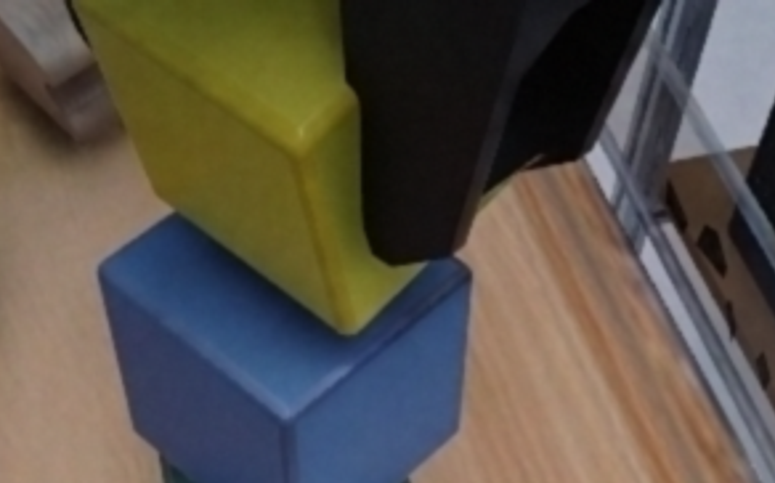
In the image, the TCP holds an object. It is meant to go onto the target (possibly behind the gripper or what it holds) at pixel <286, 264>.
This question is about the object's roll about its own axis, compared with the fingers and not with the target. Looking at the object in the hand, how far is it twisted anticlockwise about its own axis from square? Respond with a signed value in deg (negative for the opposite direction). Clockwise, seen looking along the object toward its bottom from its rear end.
-2

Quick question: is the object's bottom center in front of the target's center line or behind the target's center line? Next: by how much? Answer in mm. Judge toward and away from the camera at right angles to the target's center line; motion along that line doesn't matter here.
5.5 mm behind

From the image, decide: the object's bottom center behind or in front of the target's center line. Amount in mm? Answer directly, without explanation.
5.5 mm behind

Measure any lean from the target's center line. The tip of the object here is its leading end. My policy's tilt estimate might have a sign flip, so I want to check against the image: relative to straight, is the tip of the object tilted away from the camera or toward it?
The tip is tilted away from the camera.

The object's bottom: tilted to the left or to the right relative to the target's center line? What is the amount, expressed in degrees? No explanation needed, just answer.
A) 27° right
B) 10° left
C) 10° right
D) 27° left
C

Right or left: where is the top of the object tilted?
left
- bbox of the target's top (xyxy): [89, 127, 479, 423]
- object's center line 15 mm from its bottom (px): (324, 75)
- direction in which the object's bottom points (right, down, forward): [0.10, 0.41, 0.91]
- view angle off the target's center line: 42°
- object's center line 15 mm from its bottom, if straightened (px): (350, 60)
